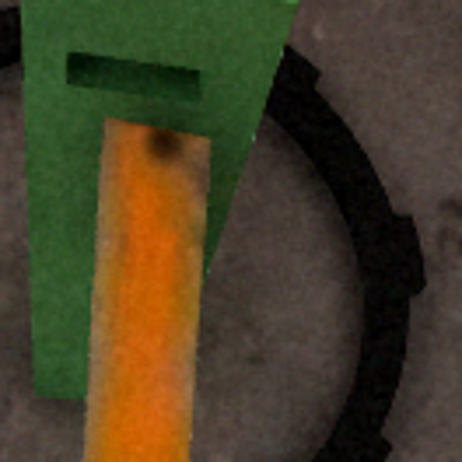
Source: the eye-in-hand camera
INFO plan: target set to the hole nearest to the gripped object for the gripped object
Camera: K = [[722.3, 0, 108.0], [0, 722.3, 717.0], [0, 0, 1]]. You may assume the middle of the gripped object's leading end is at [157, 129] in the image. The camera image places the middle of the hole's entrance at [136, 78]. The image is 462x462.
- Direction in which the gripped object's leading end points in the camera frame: [0.05, -1.00, -0.06]
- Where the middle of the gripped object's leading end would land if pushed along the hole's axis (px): [159, 102]
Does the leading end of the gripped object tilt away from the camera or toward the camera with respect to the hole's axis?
Toward
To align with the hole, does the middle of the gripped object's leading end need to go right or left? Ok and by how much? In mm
Left, 2.5 mm
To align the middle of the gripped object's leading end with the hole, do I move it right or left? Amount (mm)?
Left, 2.5 mm
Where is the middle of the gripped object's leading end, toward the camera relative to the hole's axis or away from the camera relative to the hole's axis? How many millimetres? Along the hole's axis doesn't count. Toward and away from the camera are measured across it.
Away, 2.5 mm
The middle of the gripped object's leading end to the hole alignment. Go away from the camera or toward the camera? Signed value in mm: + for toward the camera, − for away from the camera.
+2.5
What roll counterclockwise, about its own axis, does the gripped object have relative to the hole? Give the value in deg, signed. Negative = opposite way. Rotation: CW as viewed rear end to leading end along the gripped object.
-7
